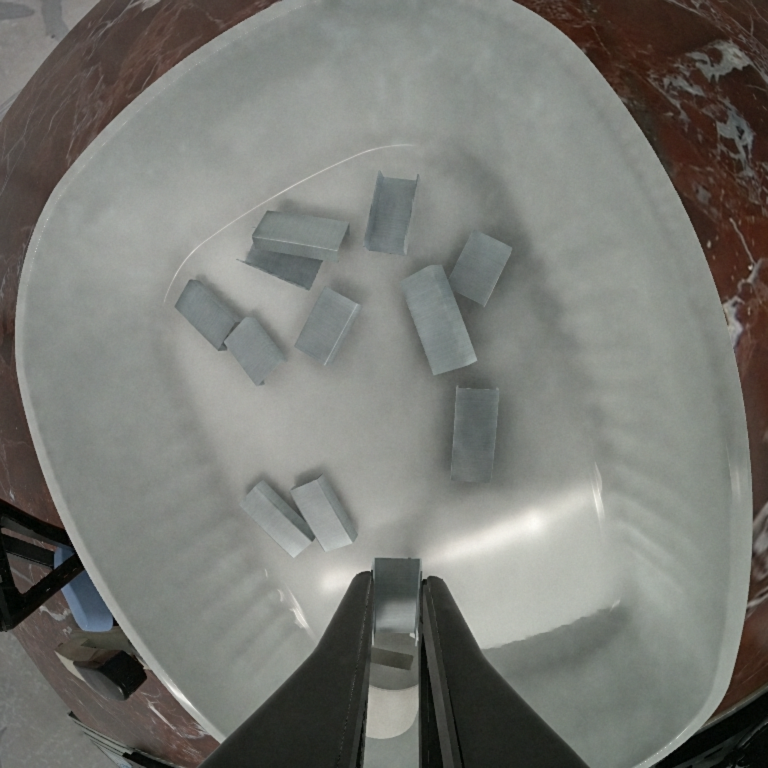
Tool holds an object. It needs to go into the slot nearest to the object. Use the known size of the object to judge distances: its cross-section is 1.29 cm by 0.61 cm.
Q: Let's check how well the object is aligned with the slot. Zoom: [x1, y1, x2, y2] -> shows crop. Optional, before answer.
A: [320, 520, 500, 700]
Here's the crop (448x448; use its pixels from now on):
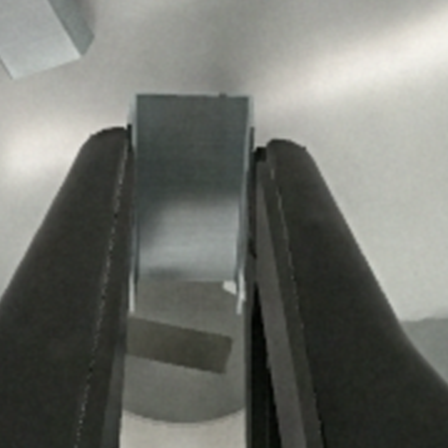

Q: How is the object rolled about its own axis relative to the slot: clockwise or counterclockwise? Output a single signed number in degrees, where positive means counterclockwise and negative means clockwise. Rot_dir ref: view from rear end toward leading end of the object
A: 9

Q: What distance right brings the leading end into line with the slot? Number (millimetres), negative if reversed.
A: 0

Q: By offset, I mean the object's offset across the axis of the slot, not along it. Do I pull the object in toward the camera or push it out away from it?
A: Pull it in toward the camera, 2 mm.

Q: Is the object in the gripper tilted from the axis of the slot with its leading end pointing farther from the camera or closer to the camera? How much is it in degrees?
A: 1° farther

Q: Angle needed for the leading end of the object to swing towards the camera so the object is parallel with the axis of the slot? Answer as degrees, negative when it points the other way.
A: 1

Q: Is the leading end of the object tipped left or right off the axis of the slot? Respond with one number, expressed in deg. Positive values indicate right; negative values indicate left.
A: 6

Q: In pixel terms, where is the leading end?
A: (185, 295)

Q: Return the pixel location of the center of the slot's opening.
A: (175, 345)

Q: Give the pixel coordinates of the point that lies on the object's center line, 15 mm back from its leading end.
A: (188, 208)

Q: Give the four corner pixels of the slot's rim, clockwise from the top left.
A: (127, 315), (233, 337), (225, 374), (114, 352)

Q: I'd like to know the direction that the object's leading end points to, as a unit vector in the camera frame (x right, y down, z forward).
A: [-0.01, 0.99, 0.15]

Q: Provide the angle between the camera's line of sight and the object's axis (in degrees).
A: 43

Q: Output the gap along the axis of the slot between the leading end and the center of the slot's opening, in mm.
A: 8

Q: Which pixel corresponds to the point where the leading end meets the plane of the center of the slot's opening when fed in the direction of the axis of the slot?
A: (178, 333)

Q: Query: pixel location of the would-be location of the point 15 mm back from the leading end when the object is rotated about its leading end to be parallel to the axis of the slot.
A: (203, 208)
